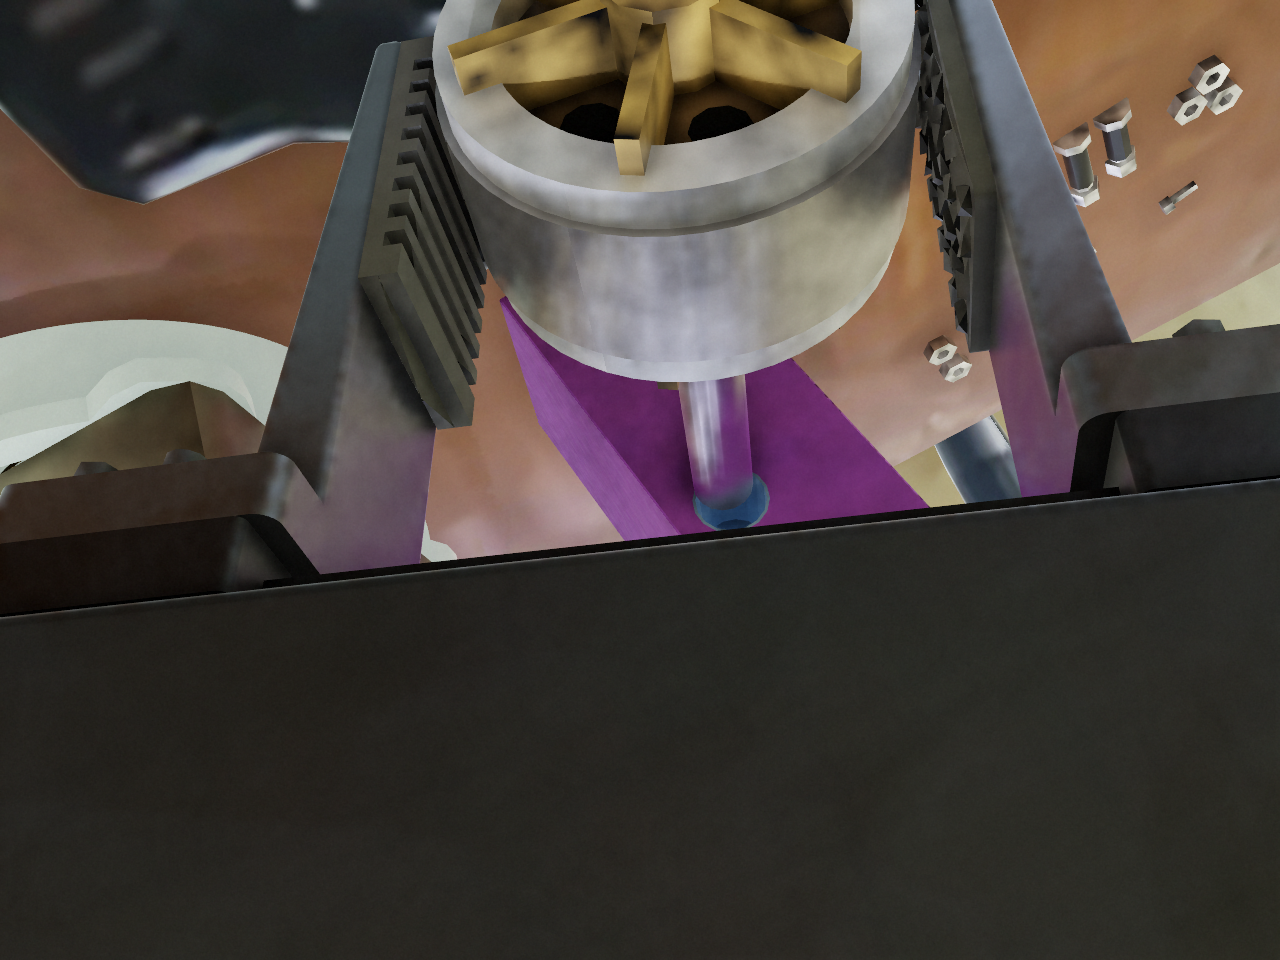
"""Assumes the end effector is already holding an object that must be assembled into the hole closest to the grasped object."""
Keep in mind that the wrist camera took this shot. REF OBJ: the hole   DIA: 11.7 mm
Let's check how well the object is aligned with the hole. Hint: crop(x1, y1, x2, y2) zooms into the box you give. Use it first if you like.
crop(560, 300, 800, 540)
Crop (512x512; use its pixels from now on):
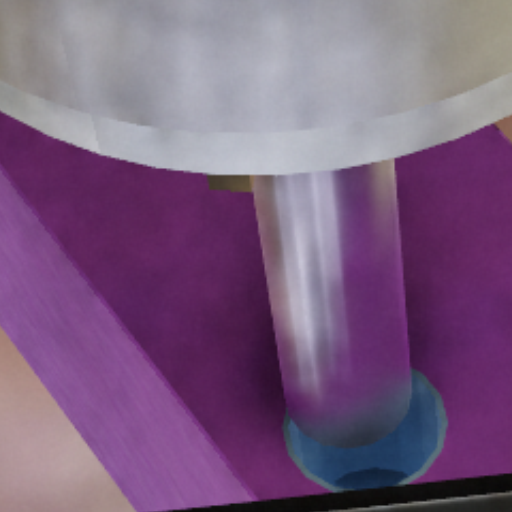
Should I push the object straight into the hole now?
Not yet. Shift the object 1.0 mm right and 2.7 mm closer to the camera. Then guide it straight in.
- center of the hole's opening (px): [364, 424]
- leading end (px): [348, 393]
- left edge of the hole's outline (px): [288, 432]
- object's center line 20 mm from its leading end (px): [331, 248]
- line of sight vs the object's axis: 32°
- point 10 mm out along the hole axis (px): [357, 355]
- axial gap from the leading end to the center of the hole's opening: 0.4 mm
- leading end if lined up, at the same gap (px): [364, 422]
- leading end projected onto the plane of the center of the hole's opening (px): [348, 396]
